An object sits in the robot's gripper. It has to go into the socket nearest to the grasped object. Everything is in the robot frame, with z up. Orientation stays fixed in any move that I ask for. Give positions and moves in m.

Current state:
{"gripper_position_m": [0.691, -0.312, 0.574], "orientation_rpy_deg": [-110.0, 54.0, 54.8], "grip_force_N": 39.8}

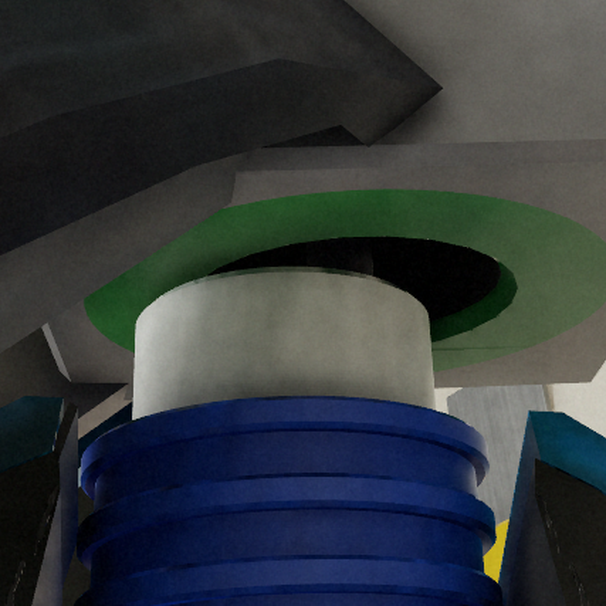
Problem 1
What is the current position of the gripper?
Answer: [0.691, -0.312, 0.574]
